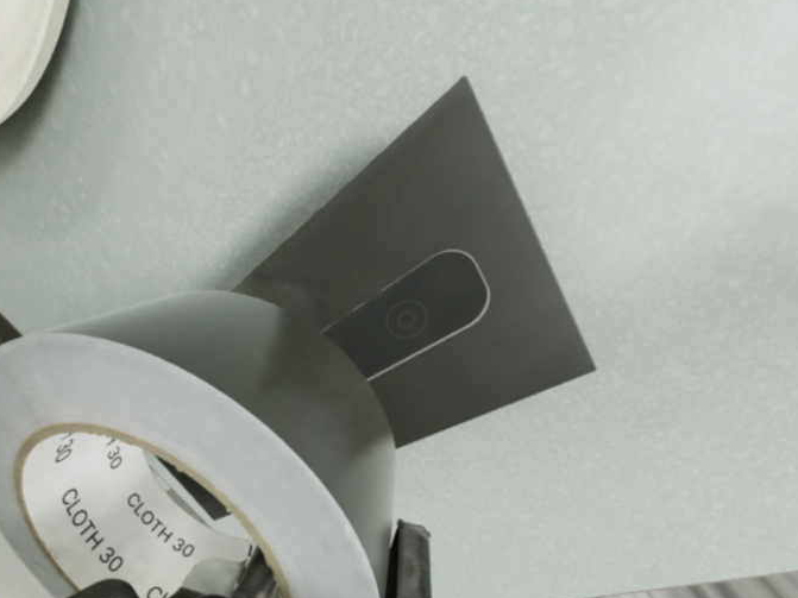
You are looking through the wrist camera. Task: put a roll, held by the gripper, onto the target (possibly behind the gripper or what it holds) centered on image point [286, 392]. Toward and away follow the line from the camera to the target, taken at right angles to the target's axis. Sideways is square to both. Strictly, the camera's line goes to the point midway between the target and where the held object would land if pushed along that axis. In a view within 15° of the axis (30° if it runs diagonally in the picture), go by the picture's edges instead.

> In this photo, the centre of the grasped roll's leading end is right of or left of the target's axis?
Left
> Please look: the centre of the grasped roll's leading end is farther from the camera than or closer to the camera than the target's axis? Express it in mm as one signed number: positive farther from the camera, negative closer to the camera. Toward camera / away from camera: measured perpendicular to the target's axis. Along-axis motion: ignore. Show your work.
Leading end at [226, 460], target at [286, 392]
Gap along the axis ≈ 53.2 mm
Pushed straight on, it lands at [269, 397]
Its miss has a component of 13.5 px farther from the camera
Scale that way ≈ 1.83 px/mm
Offset = 13.5 / 1.83 = 7.4 mm
Answer: 7.4
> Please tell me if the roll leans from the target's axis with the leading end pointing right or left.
Right
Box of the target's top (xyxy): [106, 69, 601, 521]
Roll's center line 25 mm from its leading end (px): [191, 503]
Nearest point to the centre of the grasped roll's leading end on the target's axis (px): [247, 456]
